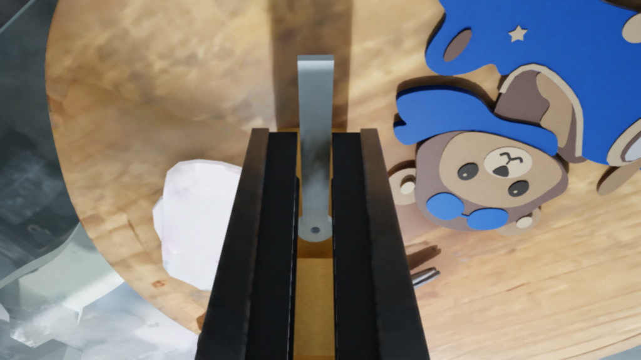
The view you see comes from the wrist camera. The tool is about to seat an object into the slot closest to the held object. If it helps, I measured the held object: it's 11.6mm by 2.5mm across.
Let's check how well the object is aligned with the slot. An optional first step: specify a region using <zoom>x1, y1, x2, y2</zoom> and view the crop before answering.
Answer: <zoom>260, 160, 410, 310</zoom>
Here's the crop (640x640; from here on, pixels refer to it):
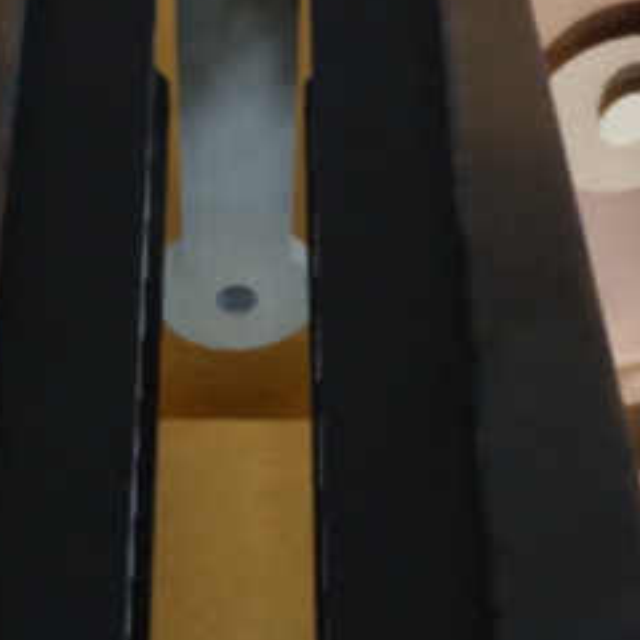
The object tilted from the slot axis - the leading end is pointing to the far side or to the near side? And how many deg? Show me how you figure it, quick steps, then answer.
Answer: Leading end at (236, 337)
30 mm back along its center line: (237, 45)
If it were straight, that would be at (237, 37)
The difference has a component of 7.9 px to the near side
At about 10.2 px/mm, that's 7.9 / 10.2 = 0.8 mm
Its back end leans asin(0.8 / 30) = 2° that way, so its leading end points to the far side
=> 2 deg to the far side
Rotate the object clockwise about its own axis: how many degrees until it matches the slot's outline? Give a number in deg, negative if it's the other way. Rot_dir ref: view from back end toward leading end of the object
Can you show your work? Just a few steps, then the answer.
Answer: Across its leading end, its midline runs from (184, 338) to (288, 335)
Matched to the slot, that would run from (184, 336) to (288, 337)
So it's rolled about 2° counterclockwise
=> +2
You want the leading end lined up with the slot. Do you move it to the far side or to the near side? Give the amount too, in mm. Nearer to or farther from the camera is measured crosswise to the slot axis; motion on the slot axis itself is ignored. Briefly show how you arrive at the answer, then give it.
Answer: Leading end at (236, 337), slot at (232, 379)
Gap along the axis ≈ 7.3 mm
Pushed straight in, it lands at (236, 399)
Its miss has a component of 20.2 px to the near side
Scale that way ≈ 10.11 px/mm
Offset = 20.2 / 10.11 = 2.0 mm
=> 2.0 mm to the far side
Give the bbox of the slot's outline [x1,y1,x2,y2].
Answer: [119, 339, 344, 420]
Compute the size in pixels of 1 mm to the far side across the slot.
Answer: 10.0
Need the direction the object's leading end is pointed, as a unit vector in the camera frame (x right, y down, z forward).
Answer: [-0.01, 0.71, 0.70]
